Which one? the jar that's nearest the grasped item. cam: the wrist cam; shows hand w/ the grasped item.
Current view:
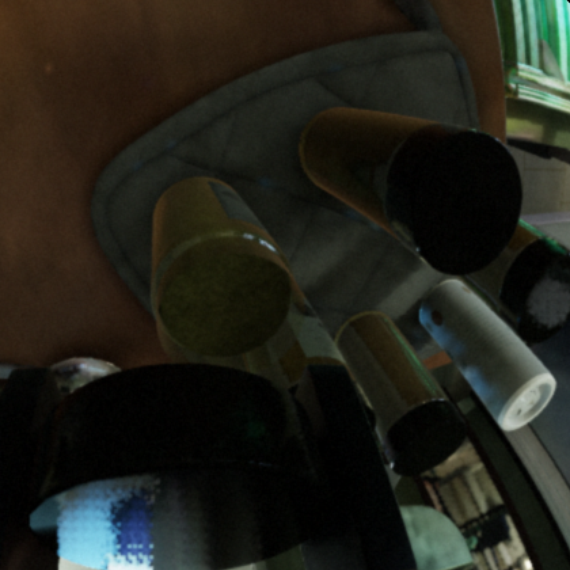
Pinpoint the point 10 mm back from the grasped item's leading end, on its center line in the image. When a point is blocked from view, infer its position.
(180, 518)
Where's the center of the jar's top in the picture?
(227, 306)
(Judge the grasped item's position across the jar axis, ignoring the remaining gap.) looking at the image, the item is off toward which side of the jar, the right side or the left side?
the left side
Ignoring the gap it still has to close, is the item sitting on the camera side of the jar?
Yes
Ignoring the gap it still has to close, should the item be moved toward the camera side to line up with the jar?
No
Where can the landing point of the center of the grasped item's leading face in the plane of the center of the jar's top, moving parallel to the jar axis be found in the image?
(166, 291)
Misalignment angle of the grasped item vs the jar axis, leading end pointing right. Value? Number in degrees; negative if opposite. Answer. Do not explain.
1
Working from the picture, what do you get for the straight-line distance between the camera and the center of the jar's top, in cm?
10.6 cm
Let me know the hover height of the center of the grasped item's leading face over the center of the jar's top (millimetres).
54.8 mm
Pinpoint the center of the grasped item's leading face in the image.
(176, 461)
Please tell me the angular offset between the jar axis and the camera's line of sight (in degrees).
33 degrees
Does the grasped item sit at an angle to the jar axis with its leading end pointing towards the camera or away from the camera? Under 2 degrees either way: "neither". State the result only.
Towards
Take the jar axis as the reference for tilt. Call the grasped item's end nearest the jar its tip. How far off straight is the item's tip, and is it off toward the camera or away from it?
4°, toward the camera
